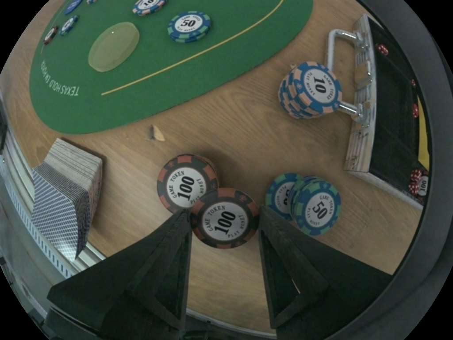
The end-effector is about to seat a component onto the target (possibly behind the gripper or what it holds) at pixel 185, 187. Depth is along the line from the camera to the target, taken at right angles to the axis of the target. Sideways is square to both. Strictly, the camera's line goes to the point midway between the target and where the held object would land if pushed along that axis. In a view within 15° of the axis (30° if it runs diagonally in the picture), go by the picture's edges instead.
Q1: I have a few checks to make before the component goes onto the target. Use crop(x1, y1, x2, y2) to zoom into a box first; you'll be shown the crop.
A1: crop(110, 60, 360, 310)
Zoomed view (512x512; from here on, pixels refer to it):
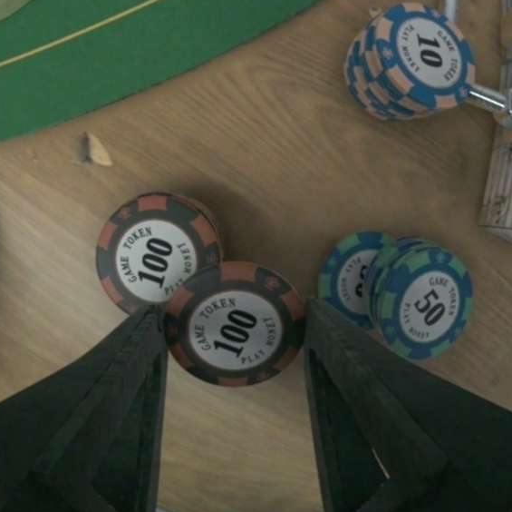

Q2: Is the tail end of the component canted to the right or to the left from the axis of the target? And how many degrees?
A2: 5° right

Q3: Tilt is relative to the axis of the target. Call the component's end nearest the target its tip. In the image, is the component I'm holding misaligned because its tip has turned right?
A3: No

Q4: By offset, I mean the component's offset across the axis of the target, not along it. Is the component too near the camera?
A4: No

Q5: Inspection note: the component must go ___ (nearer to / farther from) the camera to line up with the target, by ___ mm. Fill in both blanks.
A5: Nearer to, 5.3 mm

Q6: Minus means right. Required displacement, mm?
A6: 29.0 mm

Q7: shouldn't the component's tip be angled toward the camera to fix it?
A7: no

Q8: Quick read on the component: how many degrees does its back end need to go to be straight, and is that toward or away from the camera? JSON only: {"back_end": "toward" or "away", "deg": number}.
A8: {"back_end": "toward", "deg": 9}
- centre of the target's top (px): (154, 261)
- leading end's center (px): (234, 327)
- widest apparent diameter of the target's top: 130 px
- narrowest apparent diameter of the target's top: 123 px
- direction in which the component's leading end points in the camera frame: [-0.03, -0.23, 0.97]
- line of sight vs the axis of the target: 16°
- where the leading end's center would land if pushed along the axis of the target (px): (234, 316)
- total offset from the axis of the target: 29.4 mm
